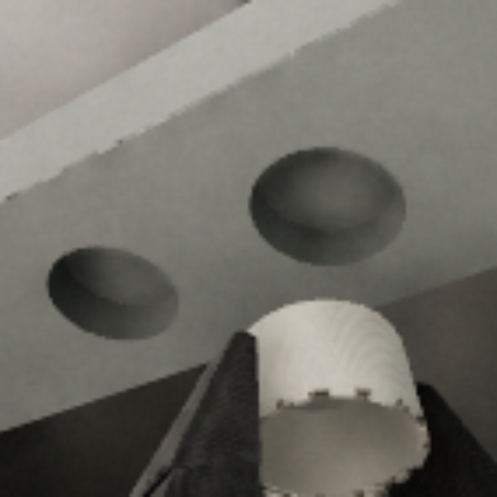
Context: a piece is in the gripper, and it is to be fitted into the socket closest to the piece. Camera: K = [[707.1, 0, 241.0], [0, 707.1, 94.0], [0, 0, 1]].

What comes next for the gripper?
Swing the piece's tail end 9° to the left, pivoting on its leading end. Shift the piece 0.9 mm to the right and 11.0 mm toward the viewer. Then slide it straight in.
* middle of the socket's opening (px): (326, 210)
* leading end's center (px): (317, 354)
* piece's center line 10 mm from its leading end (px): (325, 405)
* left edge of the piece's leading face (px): (234, 358)
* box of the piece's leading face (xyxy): [234, 296, 401, 405]
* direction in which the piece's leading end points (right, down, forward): [-0.03, -0.53, 0.85]
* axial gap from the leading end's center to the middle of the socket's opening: 25.6 mm
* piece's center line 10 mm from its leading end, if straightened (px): (316, 405)
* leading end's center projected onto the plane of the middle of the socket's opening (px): (320, 250)
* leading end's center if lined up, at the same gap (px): (324, 311)
